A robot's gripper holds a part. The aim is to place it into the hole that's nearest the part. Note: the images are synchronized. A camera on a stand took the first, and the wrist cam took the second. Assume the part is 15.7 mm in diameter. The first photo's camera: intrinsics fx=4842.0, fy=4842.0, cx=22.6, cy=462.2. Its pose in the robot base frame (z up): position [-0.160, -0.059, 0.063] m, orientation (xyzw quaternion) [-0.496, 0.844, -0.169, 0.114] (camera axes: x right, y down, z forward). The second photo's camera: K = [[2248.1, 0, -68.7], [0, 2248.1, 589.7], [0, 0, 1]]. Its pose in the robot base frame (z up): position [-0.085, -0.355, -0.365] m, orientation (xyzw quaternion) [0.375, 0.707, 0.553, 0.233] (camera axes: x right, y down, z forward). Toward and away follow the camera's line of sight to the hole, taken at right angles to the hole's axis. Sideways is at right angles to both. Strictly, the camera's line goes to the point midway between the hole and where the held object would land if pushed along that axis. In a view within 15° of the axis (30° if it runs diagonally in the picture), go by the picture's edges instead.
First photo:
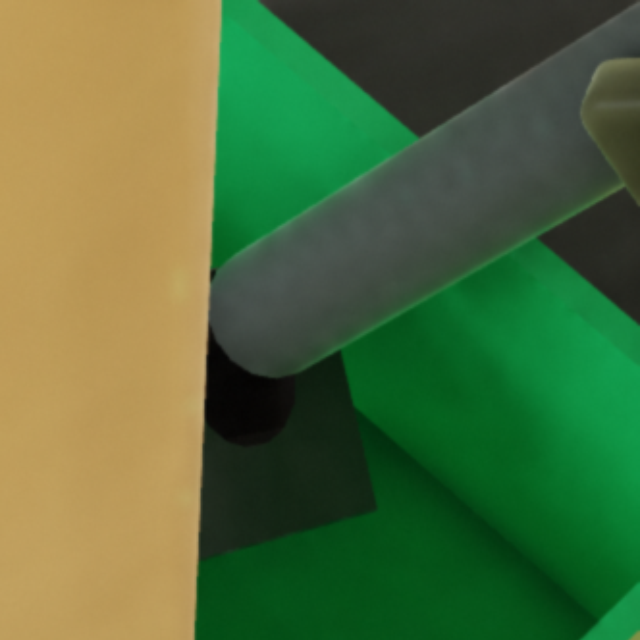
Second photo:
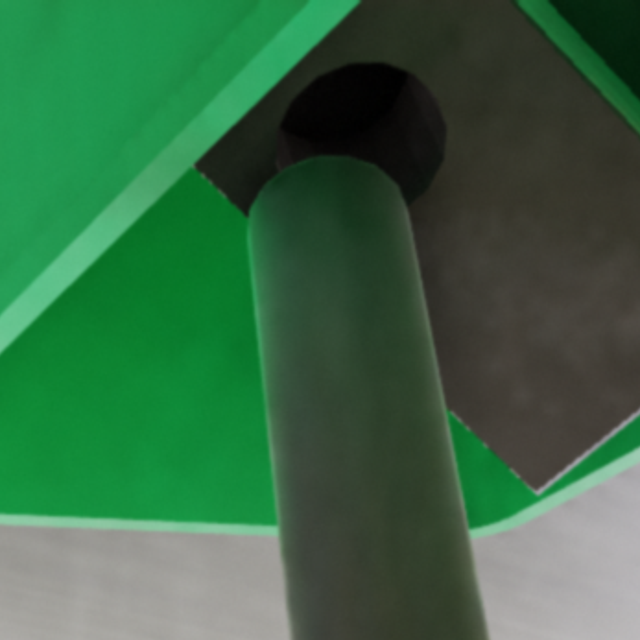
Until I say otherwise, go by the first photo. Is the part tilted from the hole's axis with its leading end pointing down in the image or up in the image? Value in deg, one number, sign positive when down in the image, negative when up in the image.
+10
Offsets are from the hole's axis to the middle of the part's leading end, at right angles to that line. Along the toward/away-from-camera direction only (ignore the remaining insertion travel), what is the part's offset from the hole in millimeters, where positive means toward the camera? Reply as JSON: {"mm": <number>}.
{"mm": 1}
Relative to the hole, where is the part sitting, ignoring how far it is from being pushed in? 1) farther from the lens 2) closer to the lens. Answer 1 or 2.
2
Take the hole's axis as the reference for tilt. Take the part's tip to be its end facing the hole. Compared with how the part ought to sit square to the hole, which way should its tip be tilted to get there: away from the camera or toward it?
Toward it
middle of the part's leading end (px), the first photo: (259, 318)
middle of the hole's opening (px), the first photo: (242, 376)
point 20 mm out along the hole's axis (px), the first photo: (356, 352)
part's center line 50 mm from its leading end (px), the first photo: (484, 183)
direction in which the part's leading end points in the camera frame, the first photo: [-0.46, 0.27, 0.85]
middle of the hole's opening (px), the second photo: (360, 144)
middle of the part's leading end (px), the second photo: (325, 214)
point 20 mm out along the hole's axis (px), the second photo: (390, 219)
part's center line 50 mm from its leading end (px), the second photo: (377, 563)
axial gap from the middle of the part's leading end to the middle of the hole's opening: 6 mm
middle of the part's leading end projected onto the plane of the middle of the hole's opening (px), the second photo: (318, 192)
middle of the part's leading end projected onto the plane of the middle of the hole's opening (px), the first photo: (226, 325)
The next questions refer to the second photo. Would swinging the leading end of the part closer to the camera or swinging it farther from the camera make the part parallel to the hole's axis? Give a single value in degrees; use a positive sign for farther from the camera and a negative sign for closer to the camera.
+13
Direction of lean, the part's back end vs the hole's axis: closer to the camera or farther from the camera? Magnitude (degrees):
farther, 13 degrees
